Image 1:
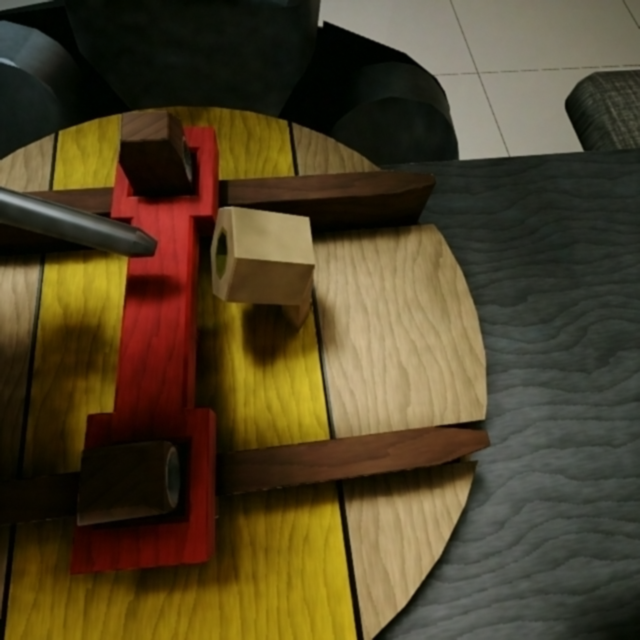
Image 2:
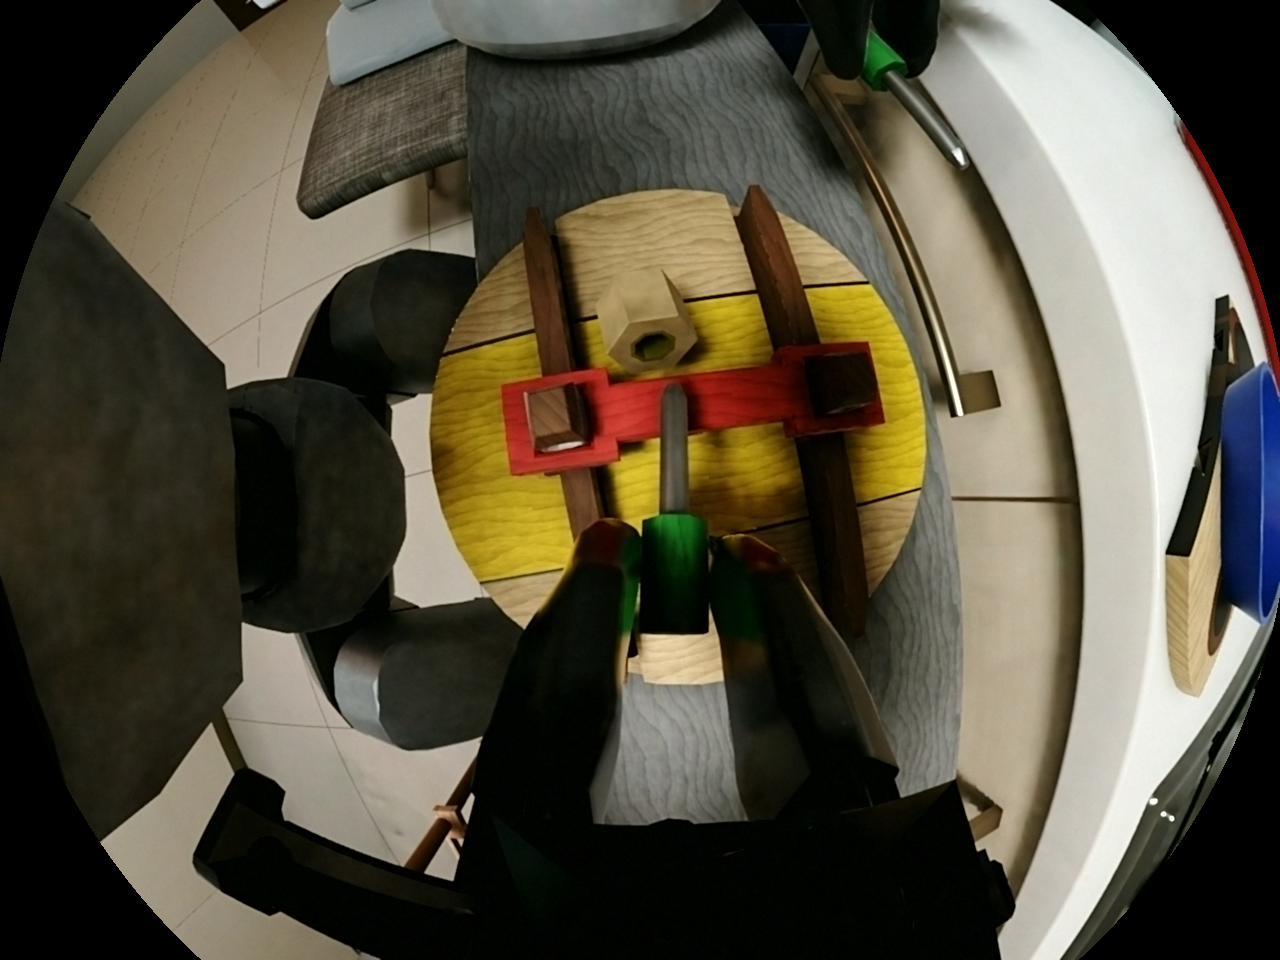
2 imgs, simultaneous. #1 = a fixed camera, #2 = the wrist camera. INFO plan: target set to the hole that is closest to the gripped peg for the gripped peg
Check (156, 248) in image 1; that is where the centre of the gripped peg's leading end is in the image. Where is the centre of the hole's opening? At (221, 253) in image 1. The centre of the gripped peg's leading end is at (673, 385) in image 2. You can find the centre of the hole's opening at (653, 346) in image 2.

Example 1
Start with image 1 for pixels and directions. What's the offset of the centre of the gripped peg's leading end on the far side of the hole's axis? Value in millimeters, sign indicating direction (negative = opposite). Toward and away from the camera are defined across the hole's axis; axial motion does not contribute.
-3
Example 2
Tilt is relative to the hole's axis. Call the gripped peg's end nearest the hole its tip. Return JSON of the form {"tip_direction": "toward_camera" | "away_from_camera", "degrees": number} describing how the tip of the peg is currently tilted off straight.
{"tip_direction": "toward_camera", "degrees": 7}
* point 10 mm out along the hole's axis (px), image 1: (182, 249)
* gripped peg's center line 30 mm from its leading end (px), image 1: (13, 207)
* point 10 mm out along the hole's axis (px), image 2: (661, 373)
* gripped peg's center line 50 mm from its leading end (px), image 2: (673, 572)
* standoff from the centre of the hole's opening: 17 mm
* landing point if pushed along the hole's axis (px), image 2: (659, 340)
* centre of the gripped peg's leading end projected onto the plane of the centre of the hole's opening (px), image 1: (224, 255)
